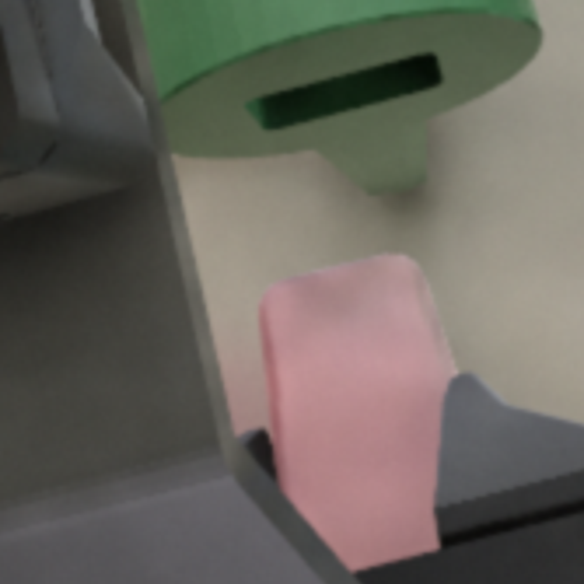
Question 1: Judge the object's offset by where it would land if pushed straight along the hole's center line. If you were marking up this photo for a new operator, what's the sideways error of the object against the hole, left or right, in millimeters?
Left, 6.9 mm

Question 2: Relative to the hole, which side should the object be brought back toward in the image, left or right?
Right

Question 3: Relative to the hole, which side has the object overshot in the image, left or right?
Left
